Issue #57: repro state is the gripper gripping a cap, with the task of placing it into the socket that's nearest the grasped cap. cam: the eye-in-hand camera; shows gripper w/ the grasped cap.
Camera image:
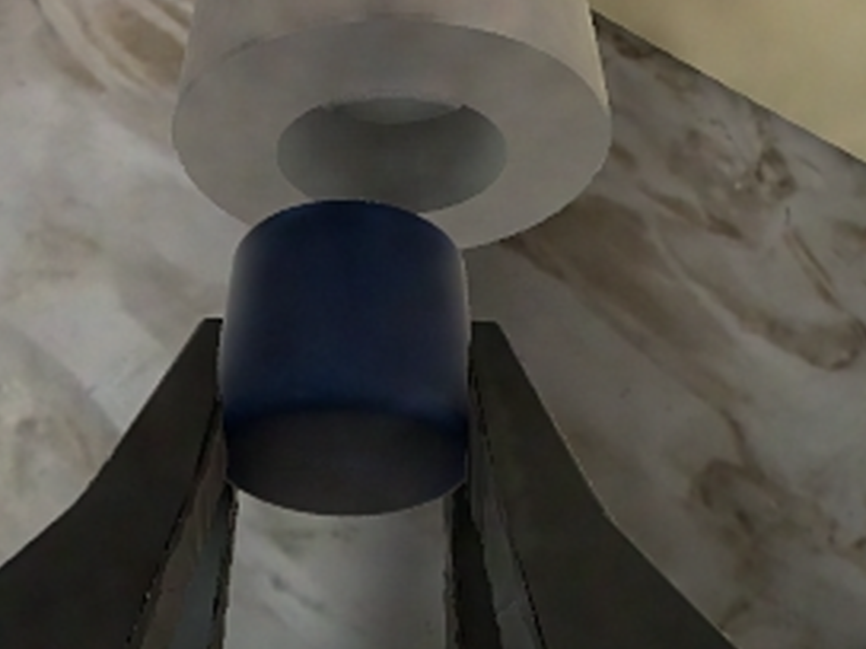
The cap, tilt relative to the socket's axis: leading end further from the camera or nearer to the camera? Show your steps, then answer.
If it were straight, the cap would be seen about 64° from end-on
It's seen about 50° from end-on
Its tail end leans 64 - 50 = 14° nearer to the camera, so its leading end points further from the camera
Answer: Further
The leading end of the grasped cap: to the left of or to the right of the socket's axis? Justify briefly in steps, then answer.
Leading end at (348, 276), socket at (391, 160)
Gap along the axis ≈ 14.5 mm
Pushed straight in, it lands at (351, 172)
Its miss has a component of 40.0 px to the left
Scale that way ≈ 8.35 px/mm
Offset = 40.0 / 8.35 = 4.8 mm
Answer: Left
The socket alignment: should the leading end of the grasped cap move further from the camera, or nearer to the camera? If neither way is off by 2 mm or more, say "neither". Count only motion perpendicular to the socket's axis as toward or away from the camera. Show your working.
Leading end at (348, 276), socket at (391, 160)
Gap along the axis ≈ 14.5 mm
Pushed straight in, it lands at (351, 172)
Its miss has a component of 12.2 px further from the camera
Scale that way ≈ 4.35 px/mm
Offset = 12.2 / 4.35 = 2.8 mm
Answer: Nearer
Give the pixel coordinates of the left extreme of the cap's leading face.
(232, 272)
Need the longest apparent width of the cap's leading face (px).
233
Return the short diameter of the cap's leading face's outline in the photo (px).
145
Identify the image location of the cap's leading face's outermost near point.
(347, 197)
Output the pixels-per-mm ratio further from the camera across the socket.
4.4
